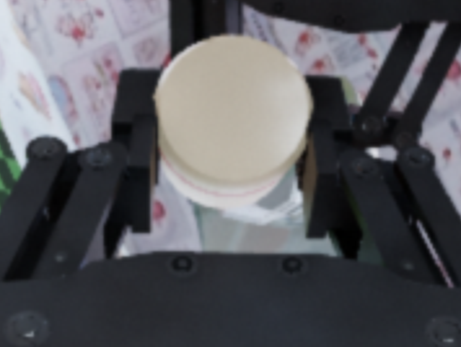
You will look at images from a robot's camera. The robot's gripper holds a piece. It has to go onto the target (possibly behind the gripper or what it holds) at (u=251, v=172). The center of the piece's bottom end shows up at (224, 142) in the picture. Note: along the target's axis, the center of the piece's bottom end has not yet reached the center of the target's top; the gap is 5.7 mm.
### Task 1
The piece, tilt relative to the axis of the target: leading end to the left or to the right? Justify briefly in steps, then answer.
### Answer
Leading end at (224, 142)
30 mm back along its center line: (233, 108)
If it were straight, that would be at (190, 138)
The difference has a component of 41.2 px to the right
At about 5.16 px/mm, that's 41.2 / 5.16 = 8.0 mm
Its back end leans asin(8.0 / 30) = 15° that way, so its leading end points to the left
Final answer: Left
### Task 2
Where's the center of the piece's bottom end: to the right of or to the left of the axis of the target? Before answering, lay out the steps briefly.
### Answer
Leading end at (224, 142), target at (251, 172)
Gap along the axis ≈ 5.7 mm
Pushed straight on, it lands at (230, 143)
Its miss has a component of 21.0 px to the left
Scale that way ≈ 4.3 px/mm
Offset = 21.0 / 4.3 = 4.9 mm
Final answer: Left
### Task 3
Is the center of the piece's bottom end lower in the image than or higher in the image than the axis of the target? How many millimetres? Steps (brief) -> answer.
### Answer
Leading end at (224, 142), target at (251, 172)
Gap along the axis ≈ 5.7 mm
Pushed straight on, it lands at (230, 143)
Its miss has a component of 29.4 px toward the top of the picture
Scale that way ≈ 4.33 px/mm
Offset = 29.4 / 4.33 = 6.8 mm
Final answer: Higher, 6.8 mm
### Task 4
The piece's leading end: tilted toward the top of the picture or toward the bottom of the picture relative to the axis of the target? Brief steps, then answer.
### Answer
Leading end at (224, 142)
30 mm back along its center line: (233, 108)
If it were straight, that would be at (190, 138)
The difference has a component of 29.7 px toward the top of the picture
At about 5.25 px/mm, that's 29.7 / 5.25 = 5.7 mm
Its back end leans asin(5.7 / 30) = 11° that way, so its leading end points toward the bottom of the picture
Final answer: Down
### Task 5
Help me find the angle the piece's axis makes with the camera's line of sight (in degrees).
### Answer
13 degrees
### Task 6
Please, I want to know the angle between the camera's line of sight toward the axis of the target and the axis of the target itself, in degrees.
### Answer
11 degrees
